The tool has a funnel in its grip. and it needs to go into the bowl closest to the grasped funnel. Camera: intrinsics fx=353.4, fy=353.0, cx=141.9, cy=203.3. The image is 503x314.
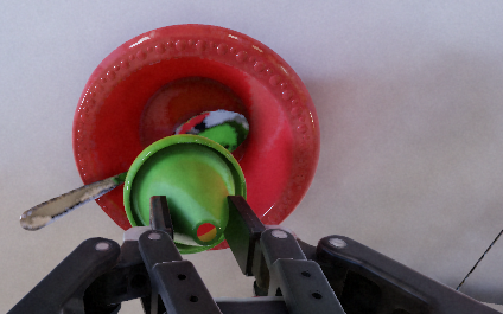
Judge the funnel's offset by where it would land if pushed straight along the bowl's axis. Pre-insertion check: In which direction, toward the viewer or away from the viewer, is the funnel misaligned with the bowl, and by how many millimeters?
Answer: Away from the viewer, 10.4 mm
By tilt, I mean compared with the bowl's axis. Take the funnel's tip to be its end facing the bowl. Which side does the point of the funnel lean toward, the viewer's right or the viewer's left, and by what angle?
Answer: The viewer's left, 10°
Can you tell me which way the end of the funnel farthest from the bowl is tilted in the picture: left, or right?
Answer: Right
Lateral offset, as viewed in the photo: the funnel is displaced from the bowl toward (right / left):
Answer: Right
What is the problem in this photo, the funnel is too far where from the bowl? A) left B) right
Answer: B
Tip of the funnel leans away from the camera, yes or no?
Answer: Yes
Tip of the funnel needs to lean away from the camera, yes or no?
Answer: No
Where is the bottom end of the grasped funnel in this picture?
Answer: (183,194)
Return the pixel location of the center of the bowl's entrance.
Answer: (185,164)
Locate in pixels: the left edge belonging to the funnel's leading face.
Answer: (124,183)
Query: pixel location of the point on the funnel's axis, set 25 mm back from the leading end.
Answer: (190,205)
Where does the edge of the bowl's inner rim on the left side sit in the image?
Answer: (81,141)
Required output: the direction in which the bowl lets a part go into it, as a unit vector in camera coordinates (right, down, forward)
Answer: [0.21, -0.55, 0.80]
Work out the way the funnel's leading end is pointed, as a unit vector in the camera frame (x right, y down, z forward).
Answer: [-0.03, -0.26, 0.97]
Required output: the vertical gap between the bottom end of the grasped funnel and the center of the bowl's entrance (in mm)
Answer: 17.6
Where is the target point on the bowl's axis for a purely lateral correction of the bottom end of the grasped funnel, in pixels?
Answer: (182,178)
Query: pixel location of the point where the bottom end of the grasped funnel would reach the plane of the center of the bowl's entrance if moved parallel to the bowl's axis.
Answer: (186,179)
